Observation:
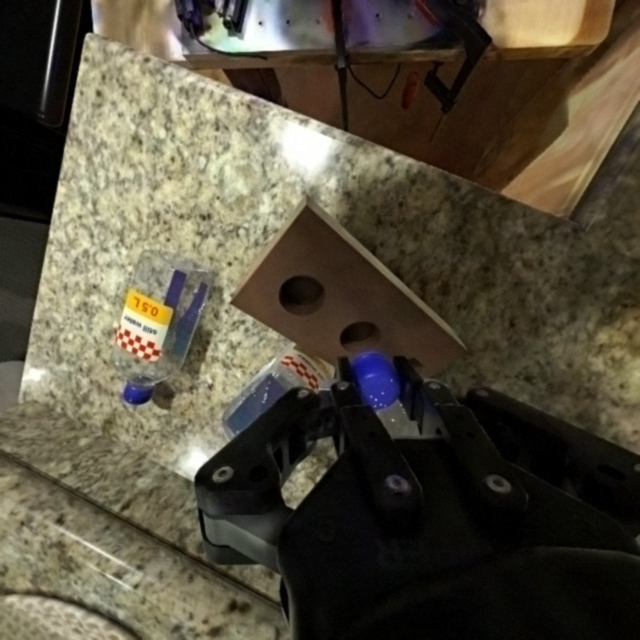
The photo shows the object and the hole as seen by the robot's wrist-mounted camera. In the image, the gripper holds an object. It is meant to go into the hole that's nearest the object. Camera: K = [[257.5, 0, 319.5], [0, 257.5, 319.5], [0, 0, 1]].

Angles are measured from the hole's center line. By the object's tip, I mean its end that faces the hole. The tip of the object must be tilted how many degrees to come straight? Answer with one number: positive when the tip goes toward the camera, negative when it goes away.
+8°
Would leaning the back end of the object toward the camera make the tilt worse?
Yes
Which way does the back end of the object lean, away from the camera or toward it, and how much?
Toward the camera, 8 degrees.
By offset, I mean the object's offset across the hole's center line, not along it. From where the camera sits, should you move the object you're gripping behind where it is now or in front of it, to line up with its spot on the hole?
Behind
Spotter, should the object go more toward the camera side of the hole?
No
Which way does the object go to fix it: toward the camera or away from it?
Away from the camera, 6 mm.
